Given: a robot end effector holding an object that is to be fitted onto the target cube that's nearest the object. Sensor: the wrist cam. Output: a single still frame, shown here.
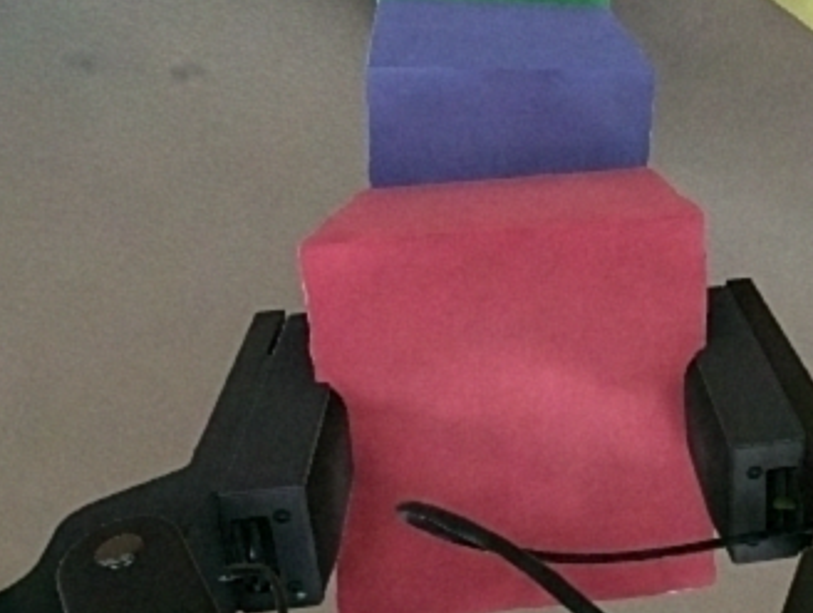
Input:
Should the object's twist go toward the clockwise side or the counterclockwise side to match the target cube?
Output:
clockwise

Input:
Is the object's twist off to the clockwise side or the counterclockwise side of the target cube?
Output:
counterclockwise

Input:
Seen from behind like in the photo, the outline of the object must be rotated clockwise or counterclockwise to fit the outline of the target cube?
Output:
clockwise

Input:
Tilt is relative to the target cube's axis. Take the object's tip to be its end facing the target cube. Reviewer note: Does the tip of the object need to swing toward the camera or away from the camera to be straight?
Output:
The tip needs to swing 16.9° toward the camera.

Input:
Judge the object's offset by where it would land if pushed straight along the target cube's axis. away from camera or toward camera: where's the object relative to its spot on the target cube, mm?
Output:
away from camera, 21.4 mm

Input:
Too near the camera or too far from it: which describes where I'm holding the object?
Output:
Too far from it.

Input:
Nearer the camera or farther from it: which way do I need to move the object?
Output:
Nearer the camera.

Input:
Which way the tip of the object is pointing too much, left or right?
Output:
It points too much to the right.
